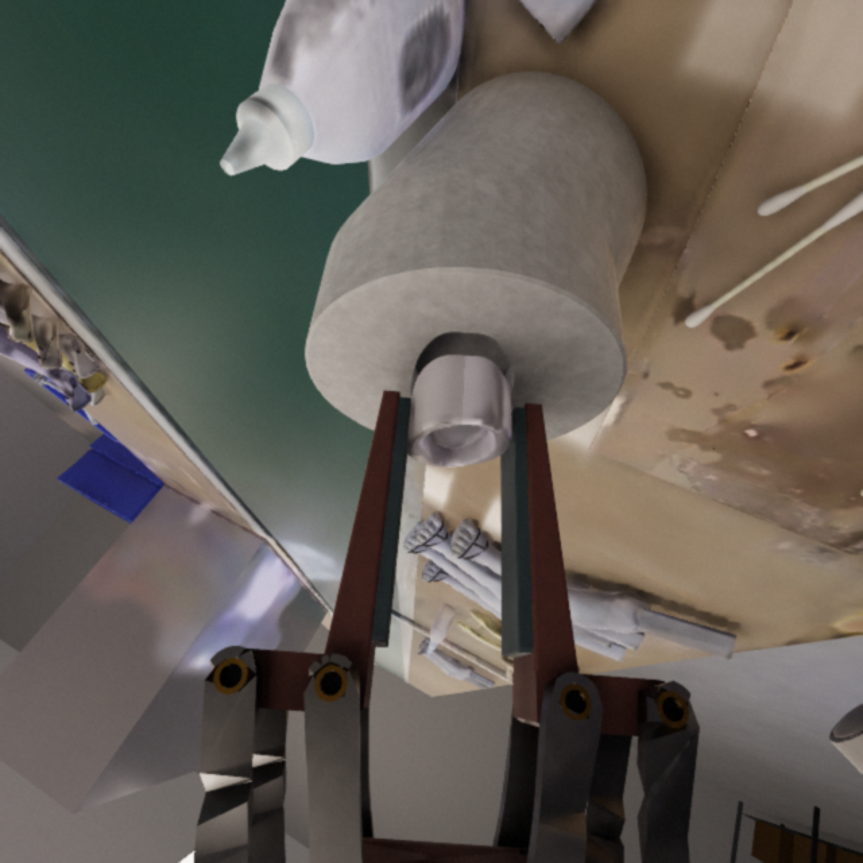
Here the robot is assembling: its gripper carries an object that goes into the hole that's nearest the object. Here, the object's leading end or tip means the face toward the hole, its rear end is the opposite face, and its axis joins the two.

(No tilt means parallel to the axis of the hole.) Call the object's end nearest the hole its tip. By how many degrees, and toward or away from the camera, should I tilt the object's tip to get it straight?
6 degrees, away from the camera.
